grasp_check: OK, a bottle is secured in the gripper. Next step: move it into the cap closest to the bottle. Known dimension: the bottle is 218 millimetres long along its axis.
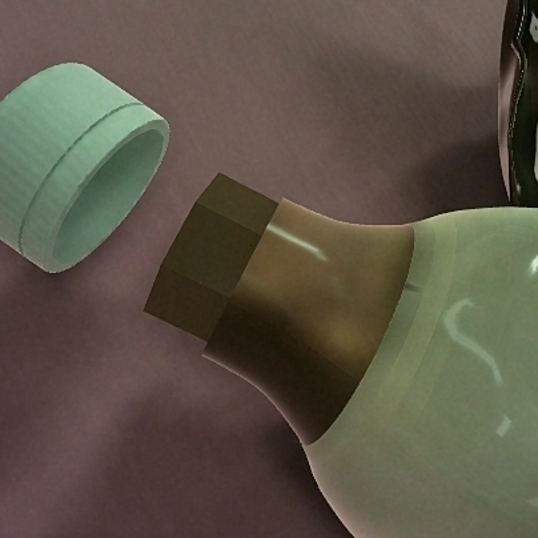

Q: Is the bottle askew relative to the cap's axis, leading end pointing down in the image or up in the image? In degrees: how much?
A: Down, 9°
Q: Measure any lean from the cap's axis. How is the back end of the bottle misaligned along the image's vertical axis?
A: Tilted up
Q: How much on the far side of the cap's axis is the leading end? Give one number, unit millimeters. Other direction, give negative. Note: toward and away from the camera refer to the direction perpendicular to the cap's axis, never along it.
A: -5
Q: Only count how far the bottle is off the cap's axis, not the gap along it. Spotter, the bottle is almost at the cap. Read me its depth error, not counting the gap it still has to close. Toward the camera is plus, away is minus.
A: +5 mm
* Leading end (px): (183, 243)
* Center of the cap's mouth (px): (111, 197)
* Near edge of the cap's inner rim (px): (88, 181)
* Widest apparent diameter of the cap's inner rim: 166 px
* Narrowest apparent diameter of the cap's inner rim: 49 px
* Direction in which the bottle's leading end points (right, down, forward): [-0.88, -0.45, -0.11]
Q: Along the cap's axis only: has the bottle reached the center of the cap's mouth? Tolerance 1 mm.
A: No
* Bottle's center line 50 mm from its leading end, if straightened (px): (434, 418)
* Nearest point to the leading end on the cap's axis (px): (185, 248)
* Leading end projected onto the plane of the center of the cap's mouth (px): (106, 189)
